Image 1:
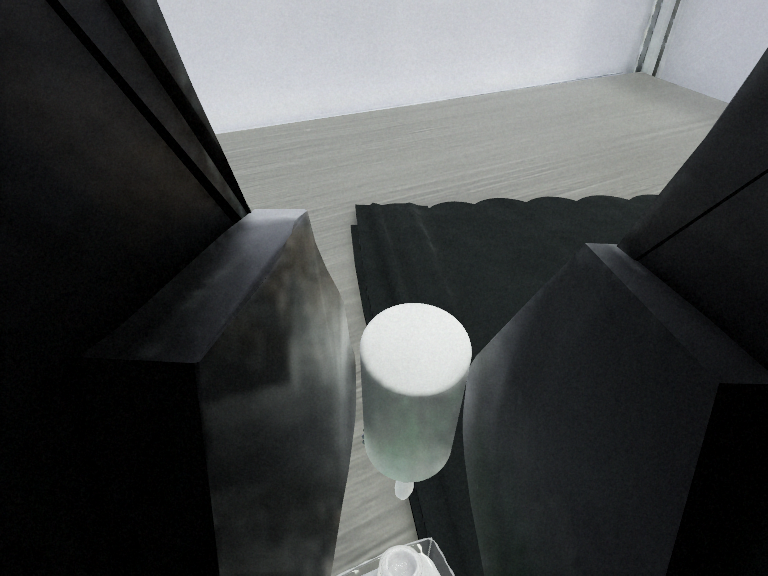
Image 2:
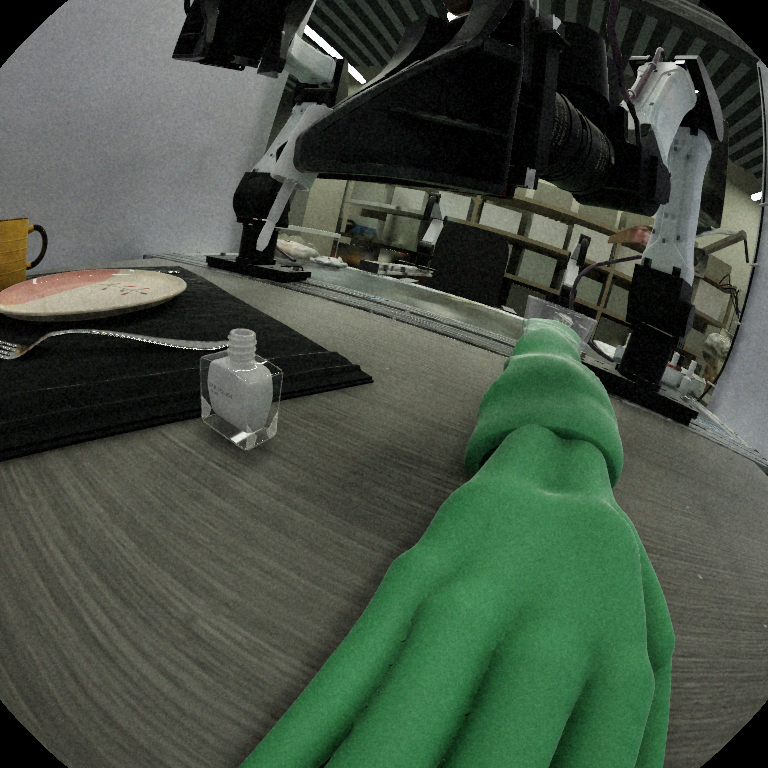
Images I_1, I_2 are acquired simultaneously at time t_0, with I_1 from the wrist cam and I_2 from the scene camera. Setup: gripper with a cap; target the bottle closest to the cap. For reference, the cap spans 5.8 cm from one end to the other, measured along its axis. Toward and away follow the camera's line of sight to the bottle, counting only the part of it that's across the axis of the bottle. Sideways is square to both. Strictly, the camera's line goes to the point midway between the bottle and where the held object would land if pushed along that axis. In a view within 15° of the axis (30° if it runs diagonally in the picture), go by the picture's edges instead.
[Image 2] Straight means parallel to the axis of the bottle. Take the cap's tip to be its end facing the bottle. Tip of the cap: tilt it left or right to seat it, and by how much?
Right by 13.6°
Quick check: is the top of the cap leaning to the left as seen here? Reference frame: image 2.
No.
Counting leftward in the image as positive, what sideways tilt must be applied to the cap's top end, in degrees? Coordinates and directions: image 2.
13.6°
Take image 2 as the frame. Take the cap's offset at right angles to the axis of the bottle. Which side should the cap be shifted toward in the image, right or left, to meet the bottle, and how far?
Left, 2.2 mm
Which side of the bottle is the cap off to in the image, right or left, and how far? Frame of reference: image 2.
Right, 2.2 mm
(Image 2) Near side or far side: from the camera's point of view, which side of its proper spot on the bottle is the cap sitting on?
Near side
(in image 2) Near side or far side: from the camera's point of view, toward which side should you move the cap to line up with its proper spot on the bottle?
Far side
